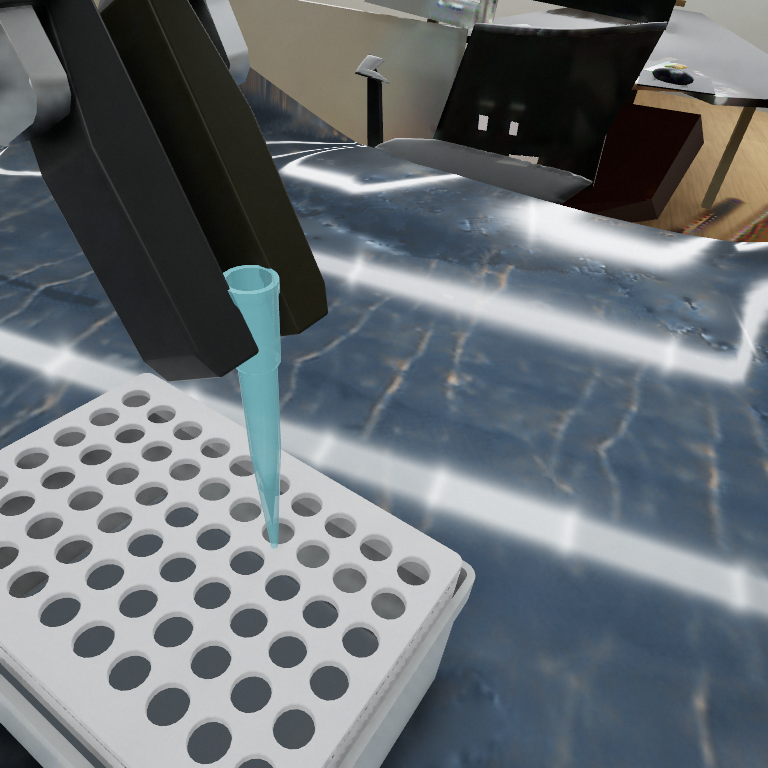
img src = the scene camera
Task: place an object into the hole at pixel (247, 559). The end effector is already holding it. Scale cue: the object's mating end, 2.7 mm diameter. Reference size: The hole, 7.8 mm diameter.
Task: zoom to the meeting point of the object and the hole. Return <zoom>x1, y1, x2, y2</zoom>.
<zoom>190, 440, 370, 620</zoom>
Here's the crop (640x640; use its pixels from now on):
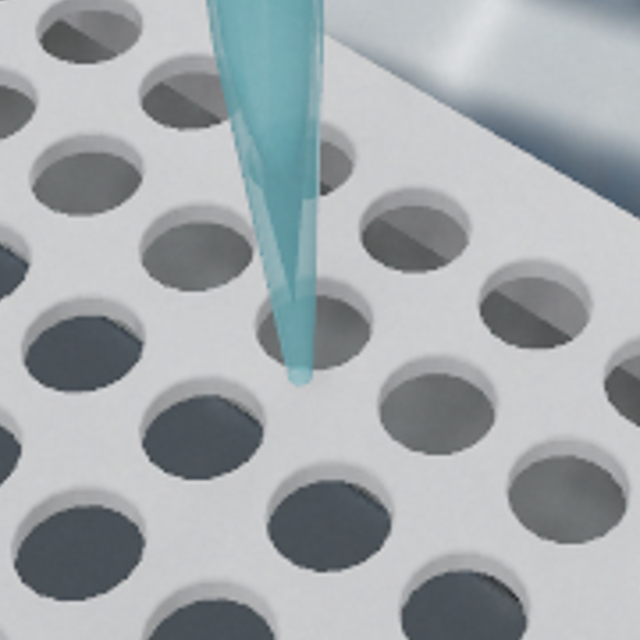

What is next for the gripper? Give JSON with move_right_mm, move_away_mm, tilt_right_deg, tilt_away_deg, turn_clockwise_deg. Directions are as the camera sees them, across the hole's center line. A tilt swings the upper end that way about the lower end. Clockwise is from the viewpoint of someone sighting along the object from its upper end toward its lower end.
{"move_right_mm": -6.1, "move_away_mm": -2.3, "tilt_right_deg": 3, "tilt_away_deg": 1, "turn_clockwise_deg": 0}
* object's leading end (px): [300, 375]
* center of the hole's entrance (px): [203, 426]
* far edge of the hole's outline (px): [203, 375]
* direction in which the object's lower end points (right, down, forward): [-0.06, 0.77, 0.63]
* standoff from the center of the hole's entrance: 1.5 mm
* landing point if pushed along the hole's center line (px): [300, 390]
